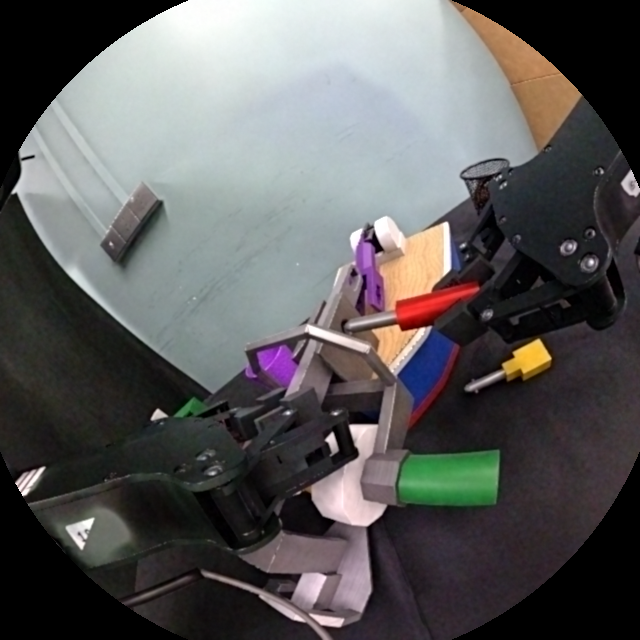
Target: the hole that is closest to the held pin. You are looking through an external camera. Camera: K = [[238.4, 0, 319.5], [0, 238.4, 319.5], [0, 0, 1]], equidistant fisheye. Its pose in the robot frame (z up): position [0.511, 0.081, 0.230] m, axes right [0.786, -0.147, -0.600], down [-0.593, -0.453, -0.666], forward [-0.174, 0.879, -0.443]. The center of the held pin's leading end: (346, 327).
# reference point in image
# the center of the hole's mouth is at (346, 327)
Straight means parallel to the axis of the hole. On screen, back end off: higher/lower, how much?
Lower, 3.4°
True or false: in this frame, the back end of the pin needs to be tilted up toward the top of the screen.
True
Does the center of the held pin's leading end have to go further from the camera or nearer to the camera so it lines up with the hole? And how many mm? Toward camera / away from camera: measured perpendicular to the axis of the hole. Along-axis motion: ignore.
Further, 6.7 mm
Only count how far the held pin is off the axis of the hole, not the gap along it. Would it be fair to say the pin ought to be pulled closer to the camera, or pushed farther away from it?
pushed
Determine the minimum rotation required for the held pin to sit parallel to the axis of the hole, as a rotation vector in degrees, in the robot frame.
[-3, -4, -1]
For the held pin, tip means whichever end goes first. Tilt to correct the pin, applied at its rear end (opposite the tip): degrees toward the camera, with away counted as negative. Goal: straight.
4.0°
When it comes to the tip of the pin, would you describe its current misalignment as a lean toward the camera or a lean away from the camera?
Toward
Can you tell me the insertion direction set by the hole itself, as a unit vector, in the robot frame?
[-0.83, 0.55, 0.01]
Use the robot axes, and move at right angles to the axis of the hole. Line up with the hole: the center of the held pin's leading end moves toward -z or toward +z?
-z
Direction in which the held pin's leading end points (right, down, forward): [-0.79, 0.19, 0.58]
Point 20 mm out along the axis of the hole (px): (374, 319)
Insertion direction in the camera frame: [-0.74, 0.24, 0.63]
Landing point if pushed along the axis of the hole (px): (340, 329)
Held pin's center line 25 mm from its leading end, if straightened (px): (384, 317)
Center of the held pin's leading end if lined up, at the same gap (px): (352, 325)
